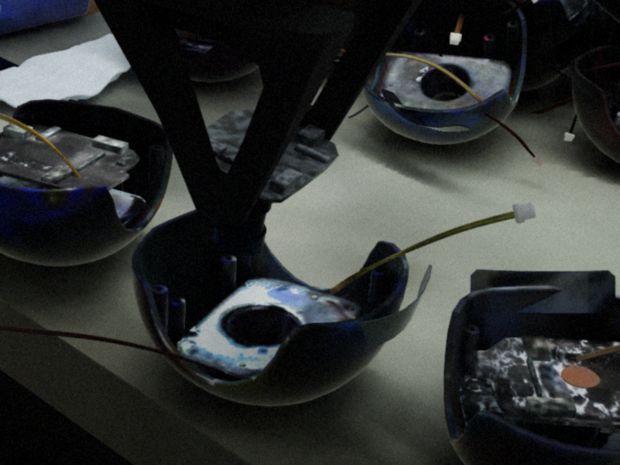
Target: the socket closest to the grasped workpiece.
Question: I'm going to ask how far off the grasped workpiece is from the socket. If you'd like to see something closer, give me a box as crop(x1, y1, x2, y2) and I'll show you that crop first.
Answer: crop(130, 150, 360, 380)
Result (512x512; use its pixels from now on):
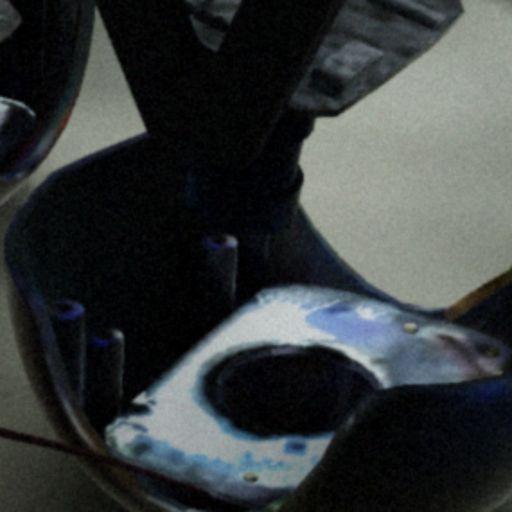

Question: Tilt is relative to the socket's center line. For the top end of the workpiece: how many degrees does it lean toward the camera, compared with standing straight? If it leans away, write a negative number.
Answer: +5°

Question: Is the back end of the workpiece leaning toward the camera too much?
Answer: Yes

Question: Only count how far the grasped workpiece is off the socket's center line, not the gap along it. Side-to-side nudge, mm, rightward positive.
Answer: 10.6 mm

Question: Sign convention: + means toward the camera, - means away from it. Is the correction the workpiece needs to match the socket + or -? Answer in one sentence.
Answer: The correction is +.

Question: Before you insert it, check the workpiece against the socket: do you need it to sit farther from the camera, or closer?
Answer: Closer

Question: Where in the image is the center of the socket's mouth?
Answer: (301, 388)

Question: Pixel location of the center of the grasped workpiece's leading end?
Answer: (239, 206)

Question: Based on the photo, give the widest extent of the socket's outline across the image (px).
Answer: 165 px

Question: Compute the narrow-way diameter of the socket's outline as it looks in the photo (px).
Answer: 86 px

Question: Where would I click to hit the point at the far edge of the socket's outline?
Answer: (303, 346)

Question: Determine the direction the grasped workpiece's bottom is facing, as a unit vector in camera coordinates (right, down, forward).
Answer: [-0.20, 0.83, 0.53]

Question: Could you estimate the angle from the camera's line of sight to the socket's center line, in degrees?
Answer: 59 degrees

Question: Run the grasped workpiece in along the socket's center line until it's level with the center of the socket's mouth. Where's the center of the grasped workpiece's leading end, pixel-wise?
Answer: (228, 372)

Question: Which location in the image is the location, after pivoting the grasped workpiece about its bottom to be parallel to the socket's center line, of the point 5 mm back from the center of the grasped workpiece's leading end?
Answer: (241, 174)

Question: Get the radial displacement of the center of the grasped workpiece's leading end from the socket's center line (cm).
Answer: 1.11 cm

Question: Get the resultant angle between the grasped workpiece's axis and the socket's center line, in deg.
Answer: 9 degrees
